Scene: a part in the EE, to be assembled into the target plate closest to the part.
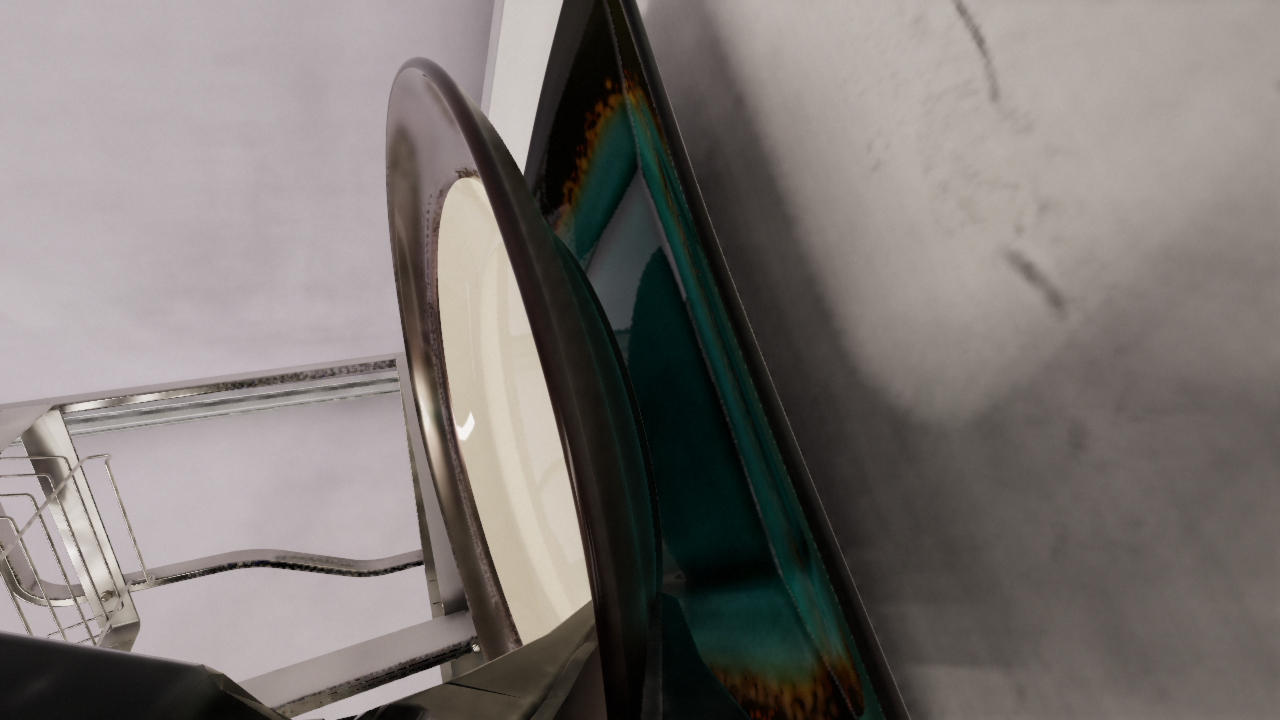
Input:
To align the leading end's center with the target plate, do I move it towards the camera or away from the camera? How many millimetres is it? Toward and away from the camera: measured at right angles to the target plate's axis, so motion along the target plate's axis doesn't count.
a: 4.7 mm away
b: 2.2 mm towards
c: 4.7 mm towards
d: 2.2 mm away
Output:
b

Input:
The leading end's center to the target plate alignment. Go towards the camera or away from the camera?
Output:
towards

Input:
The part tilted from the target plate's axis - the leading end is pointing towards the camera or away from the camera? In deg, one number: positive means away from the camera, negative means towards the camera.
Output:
2.0
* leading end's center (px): (552, 439)
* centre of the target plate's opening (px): (594, 434)
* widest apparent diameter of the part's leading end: 456 px
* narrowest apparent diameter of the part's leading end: 139 px
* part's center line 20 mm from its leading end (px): (494, 454)
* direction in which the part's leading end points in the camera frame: [0.87, -0.18, 0.45]
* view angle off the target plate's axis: 71.3 degrees
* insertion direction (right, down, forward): [0.90, -0.13, 0.42]
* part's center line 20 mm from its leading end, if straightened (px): (493, 450)
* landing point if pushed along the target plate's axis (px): (592, 431)
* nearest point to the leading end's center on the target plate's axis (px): (554, 442)
